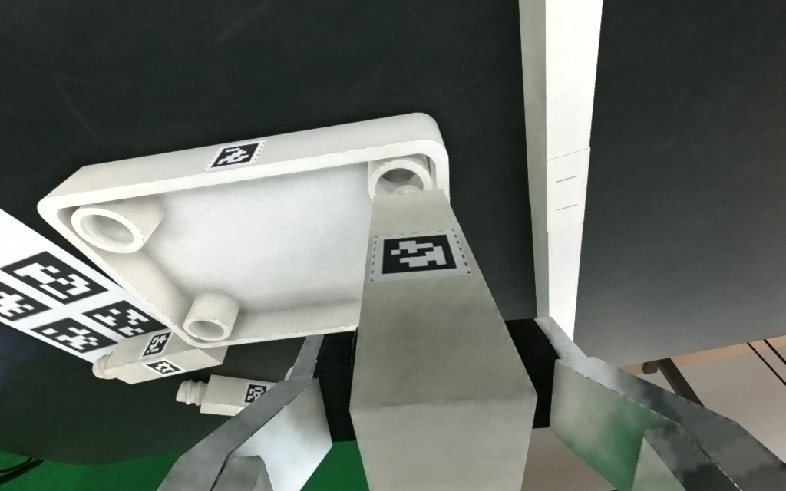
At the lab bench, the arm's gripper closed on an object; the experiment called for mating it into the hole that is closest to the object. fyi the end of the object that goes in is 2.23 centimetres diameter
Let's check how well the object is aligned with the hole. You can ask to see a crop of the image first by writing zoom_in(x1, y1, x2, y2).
zoom_in(300, 160, 510, 370)
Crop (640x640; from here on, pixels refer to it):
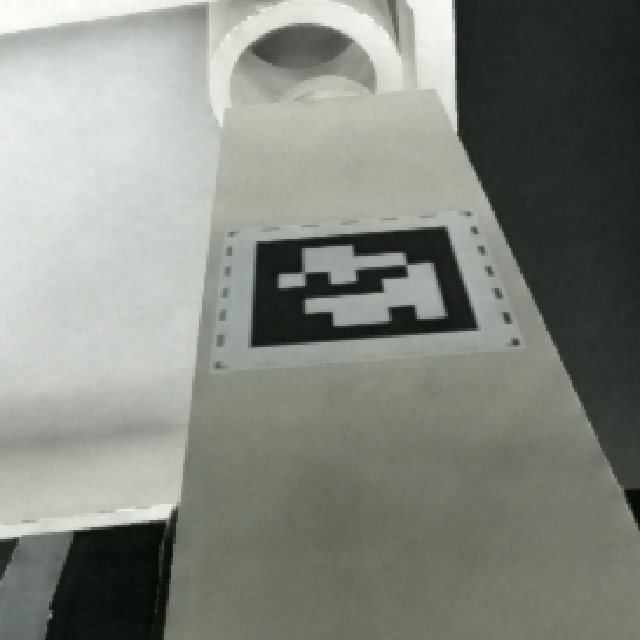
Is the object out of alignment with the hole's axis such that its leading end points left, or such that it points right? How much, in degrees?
0°
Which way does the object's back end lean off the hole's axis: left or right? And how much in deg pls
0°
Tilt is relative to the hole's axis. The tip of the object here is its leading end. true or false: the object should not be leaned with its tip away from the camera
true
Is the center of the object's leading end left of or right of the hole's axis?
right
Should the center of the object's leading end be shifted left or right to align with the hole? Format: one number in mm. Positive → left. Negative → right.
+3
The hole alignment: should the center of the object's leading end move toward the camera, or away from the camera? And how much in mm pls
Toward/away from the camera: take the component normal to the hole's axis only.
toward, 7 mm
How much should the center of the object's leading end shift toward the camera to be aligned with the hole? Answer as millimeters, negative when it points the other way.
+7
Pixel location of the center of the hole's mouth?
(303, 88)
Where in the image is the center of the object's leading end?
(327, 130)
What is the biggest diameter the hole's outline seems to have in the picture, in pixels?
146 px
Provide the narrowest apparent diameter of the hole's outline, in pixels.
121 px
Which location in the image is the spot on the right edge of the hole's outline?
(376, 78)
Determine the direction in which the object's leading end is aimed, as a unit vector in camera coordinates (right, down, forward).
[-0.01, -0.48, 0.88]
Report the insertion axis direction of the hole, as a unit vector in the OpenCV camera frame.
[-0.05, -0.69, 0.72]
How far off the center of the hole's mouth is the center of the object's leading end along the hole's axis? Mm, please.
2 mm
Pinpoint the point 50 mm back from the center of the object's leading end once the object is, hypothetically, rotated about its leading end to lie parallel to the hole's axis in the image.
(357, 354)
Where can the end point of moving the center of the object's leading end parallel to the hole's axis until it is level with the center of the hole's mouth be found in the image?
(326, 122)
